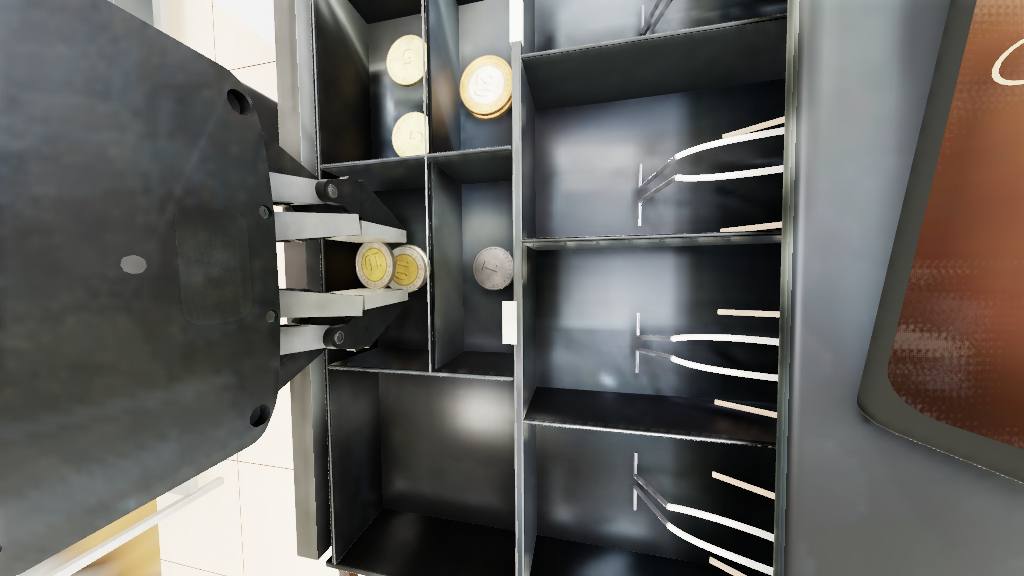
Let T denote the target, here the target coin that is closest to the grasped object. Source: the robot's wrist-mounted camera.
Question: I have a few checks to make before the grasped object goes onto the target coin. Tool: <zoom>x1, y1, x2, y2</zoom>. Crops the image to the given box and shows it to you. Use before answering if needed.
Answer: <zoom>310, 200, 440, 330</zoom>
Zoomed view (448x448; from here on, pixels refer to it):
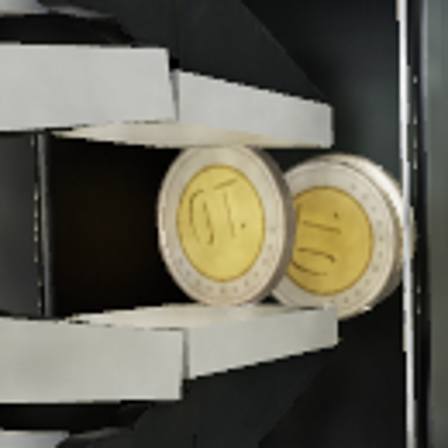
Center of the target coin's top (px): [323, 240]
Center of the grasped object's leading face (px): [229, 223]
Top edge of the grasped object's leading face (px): [228, 136]
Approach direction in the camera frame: [0.21, -0.05, 0.98]
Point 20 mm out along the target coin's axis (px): [246, 239]
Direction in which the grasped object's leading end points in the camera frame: [0.38, -0.07, 0.92]
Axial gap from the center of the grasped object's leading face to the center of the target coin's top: 11.8 mm
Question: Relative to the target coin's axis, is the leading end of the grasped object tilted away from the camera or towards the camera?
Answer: Towards
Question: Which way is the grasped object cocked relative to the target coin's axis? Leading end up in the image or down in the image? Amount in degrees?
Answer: 2° up
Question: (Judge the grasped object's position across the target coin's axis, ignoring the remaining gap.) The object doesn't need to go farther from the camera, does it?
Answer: No, it doesn't.
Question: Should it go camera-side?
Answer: Yes.
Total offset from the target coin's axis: 9.2 mm
